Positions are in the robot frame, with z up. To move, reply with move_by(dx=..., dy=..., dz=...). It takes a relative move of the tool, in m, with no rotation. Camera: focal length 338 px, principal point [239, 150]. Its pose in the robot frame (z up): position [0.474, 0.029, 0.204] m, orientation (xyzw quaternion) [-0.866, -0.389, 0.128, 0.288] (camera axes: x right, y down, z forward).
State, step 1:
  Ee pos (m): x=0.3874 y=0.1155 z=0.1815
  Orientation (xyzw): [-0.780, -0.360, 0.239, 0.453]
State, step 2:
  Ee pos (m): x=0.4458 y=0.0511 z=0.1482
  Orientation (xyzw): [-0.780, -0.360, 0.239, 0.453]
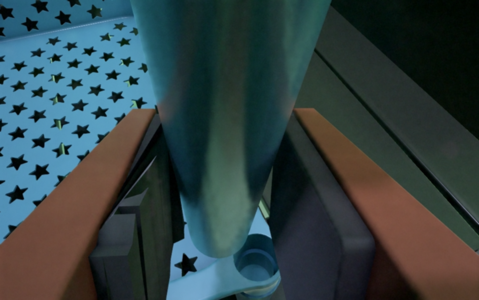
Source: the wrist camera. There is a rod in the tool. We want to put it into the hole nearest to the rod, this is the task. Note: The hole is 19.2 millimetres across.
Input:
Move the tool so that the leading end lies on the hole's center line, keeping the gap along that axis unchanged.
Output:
move_by(dx=0.0048, dy=0.0138, dz=0.0000)
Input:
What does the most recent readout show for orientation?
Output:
[-0.780, -0.360, 0.239, 0.453]
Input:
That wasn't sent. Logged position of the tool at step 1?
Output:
x=0.3874 y=0.1155 z=0.1815
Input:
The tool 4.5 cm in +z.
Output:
move_by(dx=0.0000, dy=0.0000, dz=0.0450)
